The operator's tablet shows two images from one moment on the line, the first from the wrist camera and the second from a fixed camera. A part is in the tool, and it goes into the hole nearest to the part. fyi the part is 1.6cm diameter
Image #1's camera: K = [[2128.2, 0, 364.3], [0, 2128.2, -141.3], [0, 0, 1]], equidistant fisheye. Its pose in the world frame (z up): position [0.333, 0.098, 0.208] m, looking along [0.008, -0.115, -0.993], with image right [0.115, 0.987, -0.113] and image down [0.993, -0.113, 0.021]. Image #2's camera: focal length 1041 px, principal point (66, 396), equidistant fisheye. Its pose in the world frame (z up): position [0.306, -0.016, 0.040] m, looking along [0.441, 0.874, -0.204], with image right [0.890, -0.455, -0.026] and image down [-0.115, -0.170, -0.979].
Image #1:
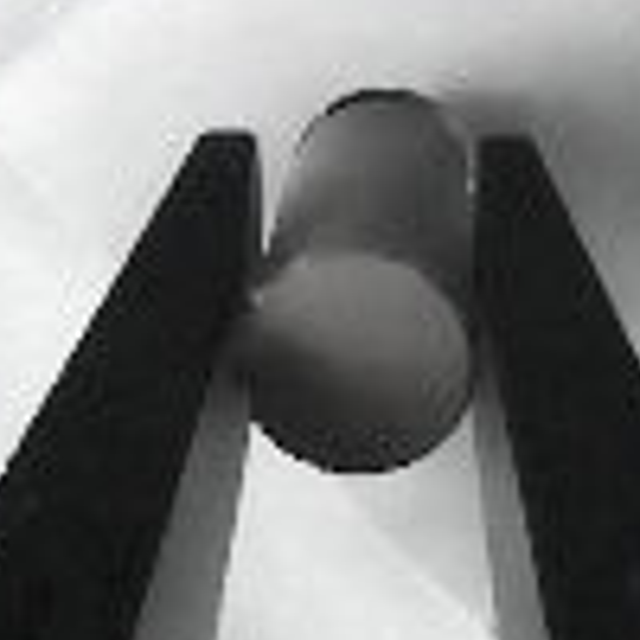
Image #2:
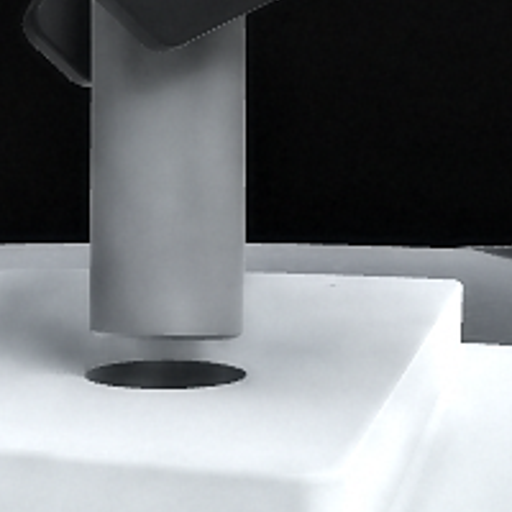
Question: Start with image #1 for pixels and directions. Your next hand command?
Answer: Tilt the part's back end 4° left and 4° up in the image, pivoting on its leading end. Then guide it straight in.
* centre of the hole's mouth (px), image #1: (386, 180)
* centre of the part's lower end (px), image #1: (380, 188)
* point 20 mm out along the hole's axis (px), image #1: (361, 222)
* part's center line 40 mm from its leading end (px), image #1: (361, 323)
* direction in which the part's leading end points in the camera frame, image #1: [0.04, -0.08, 1.00]
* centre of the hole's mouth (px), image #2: (165, 372)
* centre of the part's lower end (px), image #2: (166, 335)
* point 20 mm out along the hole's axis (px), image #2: (162, 180)
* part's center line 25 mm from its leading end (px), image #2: (168, 96)
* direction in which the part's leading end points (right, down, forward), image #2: [-0.01, 0.99, 0.12]
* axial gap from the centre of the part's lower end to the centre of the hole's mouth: 3.9 mm
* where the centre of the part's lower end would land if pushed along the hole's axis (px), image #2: (166, 372)
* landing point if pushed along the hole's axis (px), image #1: (385, 181)
